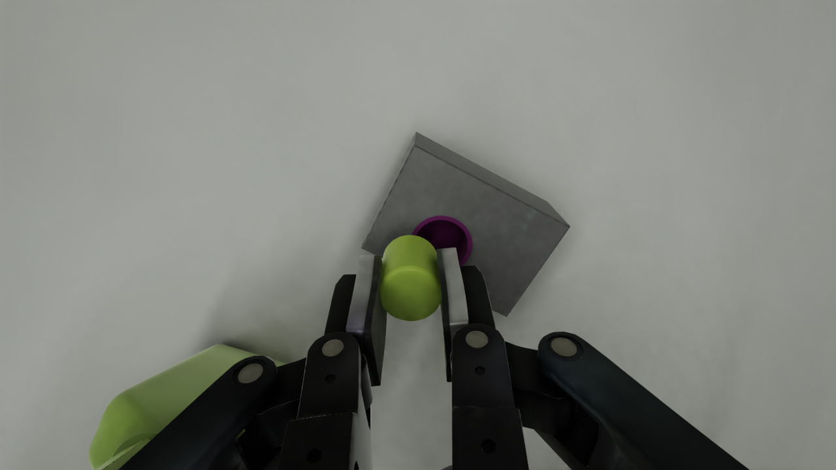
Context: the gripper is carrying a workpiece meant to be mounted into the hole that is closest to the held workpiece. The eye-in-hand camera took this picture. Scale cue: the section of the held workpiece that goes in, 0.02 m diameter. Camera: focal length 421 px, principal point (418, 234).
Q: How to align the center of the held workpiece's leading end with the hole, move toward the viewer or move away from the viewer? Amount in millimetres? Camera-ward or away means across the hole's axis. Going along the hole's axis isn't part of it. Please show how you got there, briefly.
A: Leading end at (410, 260), hole at (441, 245)
Gap along the axis ≈ 19.9 mm
Pushed straight in, it lands at (412, 238)
Its miss has a component of 6.3 px toward the viewer
Scale that way ≈ 2.31 px/mm
Offset = 6.3 / 2.31 = 2.7 mm
Final answer: 2.7 mm away

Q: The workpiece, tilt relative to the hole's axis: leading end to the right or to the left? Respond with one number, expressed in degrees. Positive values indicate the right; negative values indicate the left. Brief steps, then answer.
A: Leading end at (410, 260)
20 mm back along its center line: (408, 288)
If it were straight, that would be at (408, 287)
The difference has a component of 0.2 px to the right
At about 3.21 px/mm, that's 0.2 / 3.21 = 0.1 mm
Its back end leans asin(0.1 / 20) = 0° that way
Final answer: 0
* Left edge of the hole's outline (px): (414, 245)
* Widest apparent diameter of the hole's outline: 54 px
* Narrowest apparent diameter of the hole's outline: 49 px
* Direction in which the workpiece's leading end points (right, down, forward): [0.01, -0.38, 0.92]
